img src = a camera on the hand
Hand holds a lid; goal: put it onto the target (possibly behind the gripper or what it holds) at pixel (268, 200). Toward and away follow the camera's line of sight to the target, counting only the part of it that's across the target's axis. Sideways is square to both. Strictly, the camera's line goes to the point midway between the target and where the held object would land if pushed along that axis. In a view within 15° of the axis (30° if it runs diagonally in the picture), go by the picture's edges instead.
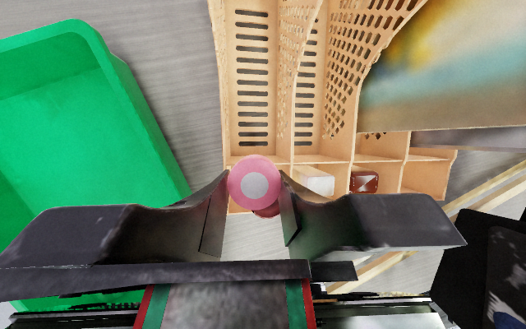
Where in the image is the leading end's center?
(255, 177)
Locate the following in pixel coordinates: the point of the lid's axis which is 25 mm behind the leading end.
(254, 185)
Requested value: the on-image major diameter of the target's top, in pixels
40 px
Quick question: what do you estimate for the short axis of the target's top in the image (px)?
37 px
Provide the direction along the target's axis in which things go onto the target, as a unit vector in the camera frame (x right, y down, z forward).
[-0.14, -0.16, 0.98]
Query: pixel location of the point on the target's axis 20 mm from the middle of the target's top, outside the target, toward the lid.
(272, 209)
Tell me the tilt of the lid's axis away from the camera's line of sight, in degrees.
14°
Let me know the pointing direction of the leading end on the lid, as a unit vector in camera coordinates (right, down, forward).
[-0.03, -0.16, 0.99]
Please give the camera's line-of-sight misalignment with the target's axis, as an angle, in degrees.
25°
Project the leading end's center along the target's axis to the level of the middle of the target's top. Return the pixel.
(254, 176)
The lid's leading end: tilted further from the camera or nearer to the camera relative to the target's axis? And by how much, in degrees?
further, 2°
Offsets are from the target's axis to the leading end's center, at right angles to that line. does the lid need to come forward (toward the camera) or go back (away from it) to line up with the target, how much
back, 29.6 mm
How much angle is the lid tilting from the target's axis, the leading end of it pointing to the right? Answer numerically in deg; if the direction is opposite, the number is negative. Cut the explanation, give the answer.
6
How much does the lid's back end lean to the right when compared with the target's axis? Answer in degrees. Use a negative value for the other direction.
-6
